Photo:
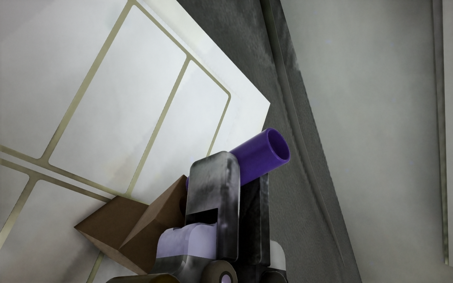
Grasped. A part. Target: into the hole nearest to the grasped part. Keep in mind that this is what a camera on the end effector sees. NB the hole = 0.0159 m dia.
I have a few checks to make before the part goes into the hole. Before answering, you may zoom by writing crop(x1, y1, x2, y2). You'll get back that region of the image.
crop(160, 90, 330, 260)
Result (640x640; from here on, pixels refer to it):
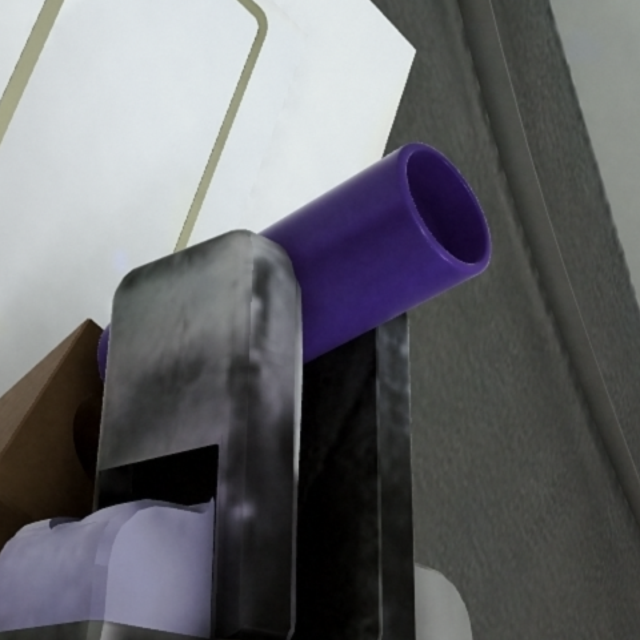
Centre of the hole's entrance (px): [131, 450]
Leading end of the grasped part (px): [145, 373]
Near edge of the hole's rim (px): [92, 483]
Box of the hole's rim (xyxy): [73, 388, 186, 515]
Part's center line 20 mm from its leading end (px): [268, 305]
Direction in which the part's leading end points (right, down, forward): [-0.71, 0.45, 0.54]
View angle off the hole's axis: 48 degrees
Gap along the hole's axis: 3.8 mm
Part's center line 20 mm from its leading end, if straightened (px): [256, 281]
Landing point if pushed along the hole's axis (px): [126, 389]

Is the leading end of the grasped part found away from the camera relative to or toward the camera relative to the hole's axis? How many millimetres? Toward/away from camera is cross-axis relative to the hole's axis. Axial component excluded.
5.7 mm away

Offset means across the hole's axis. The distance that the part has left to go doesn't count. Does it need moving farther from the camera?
No.

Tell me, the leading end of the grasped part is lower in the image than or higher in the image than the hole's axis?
Higher

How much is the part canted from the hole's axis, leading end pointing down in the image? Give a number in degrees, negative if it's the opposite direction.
-8
